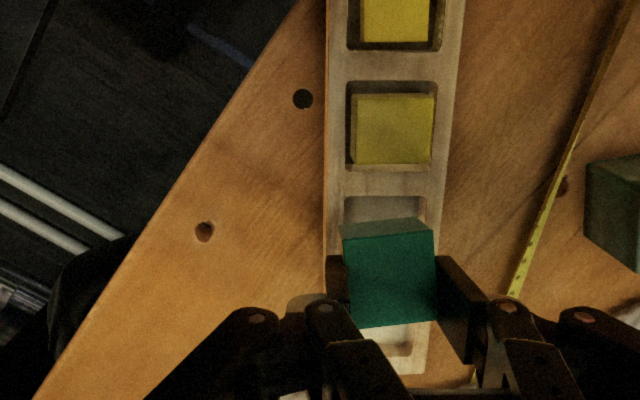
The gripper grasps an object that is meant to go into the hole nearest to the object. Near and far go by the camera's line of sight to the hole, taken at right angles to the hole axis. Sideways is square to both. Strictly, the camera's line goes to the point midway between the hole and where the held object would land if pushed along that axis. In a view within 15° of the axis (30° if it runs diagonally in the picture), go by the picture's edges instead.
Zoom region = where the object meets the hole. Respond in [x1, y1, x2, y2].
[270, 140, 460, 330]
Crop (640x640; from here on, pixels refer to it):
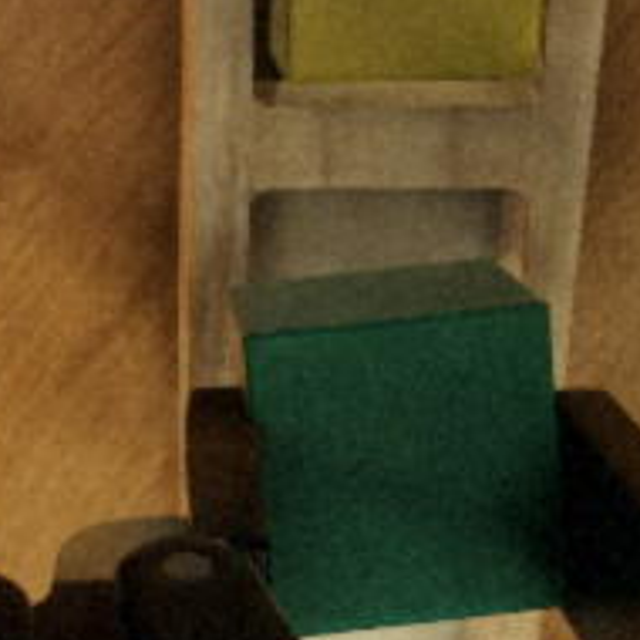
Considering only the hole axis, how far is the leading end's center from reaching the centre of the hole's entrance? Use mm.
28.3 mm
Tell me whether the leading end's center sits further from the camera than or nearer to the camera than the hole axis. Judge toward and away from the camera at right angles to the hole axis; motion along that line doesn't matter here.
nearer
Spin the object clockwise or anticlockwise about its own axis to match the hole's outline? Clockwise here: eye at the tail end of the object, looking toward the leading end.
clockwise
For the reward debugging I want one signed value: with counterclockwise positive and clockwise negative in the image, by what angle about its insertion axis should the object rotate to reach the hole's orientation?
-6°
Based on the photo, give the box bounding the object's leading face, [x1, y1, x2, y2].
[223, 254, 511, 555]
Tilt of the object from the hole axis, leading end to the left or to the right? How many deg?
left, 4°
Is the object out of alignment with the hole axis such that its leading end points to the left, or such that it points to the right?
left
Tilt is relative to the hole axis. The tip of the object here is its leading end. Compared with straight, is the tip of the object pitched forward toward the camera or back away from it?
The tip is pitched back away from the camera.
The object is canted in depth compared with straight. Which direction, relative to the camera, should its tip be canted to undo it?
Toward the camera
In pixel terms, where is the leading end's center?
[370, 406]
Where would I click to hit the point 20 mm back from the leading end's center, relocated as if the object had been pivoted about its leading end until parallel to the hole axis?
[401, 496]
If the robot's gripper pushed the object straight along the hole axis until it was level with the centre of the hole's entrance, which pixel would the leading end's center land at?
[336, 308]
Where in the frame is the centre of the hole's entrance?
[381, 322]
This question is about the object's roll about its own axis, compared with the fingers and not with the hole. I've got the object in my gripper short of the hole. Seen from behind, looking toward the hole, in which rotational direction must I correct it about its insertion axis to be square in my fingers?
Clockwise
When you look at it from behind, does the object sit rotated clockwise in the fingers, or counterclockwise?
counterclockwise
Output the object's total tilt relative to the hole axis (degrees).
11°
